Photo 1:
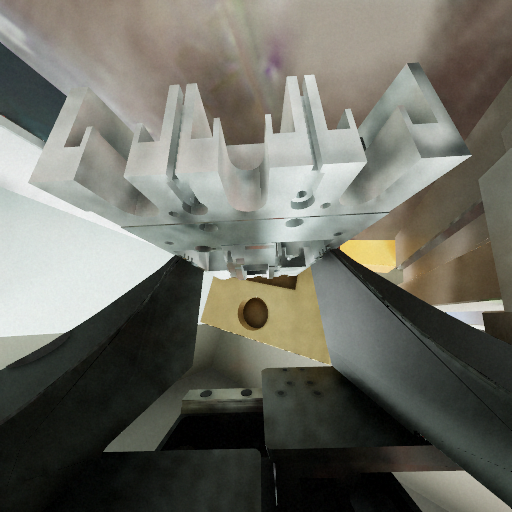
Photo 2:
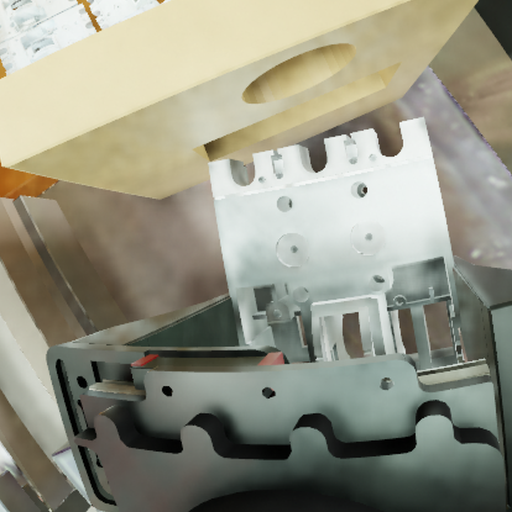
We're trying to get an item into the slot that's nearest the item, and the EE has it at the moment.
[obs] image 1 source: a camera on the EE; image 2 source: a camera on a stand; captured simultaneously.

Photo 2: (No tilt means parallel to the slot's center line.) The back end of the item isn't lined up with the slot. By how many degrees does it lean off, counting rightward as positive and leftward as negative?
-14°

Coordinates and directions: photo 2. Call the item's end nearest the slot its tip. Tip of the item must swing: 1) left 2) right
1

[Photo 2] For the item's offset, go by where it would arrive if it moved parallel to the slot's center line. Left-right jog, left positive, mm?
2 mm

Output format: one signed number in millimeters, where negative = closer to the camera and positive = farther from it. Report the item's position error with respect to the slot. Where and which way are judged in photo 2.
3
